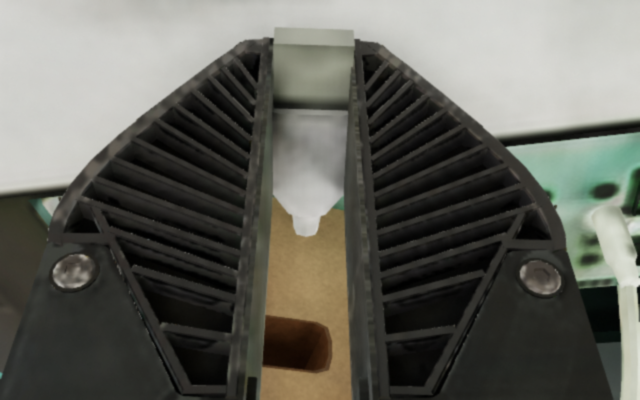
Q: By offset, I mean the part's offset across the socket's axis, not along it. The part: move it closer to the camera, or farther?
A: Closer
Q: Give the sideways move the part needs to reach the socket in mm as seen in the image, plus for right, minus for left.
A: +5 mm
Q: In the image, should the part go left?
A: No
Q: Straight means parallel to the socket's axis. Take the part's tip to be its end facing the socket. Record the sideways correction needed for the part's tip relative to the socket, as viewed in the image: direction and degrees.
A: Left, 12°
